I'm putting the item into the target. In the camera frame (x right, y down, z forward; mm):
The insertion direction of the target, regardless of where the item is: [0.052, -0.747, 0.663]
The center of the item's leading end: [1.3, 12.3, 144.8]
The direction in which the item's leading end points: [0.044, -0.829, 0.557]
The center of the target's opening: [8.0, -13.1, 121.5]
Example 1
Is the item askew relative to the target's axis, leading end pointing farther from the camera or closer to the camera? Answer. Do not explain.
closer
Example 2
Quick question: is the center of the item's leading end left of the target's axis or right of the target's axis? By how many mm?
6.5 mm left
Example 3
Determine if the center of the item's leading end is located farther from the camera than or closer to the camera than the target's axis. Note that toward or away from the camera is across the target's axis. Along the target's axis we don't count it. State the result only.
farther
